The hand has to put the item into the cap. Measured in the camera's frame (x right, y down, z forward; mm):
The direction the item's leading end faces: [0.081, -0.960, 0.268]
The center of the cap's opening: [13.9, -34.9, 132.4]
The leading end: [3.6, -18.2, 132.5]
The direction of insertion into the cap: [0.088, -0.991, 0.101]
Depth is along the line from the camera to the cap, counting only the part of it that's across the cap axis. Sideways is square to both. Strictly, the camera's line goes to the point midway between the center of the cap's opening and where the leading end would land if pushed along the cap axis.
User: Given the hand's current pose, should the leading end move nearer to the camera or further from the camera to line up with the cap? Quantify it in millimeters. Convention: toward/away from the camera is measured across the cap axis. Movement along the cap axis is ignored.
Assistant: 1.4 mm nearer
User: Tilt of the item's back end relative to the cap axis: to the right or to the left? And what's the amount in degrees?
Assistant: 0.7° right
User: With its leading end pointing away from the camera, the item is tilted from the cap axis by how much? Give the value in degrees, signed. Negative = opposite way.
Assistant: +9.7
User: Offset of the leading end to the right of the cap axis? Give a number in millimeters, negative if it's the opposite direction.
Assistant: -8.8
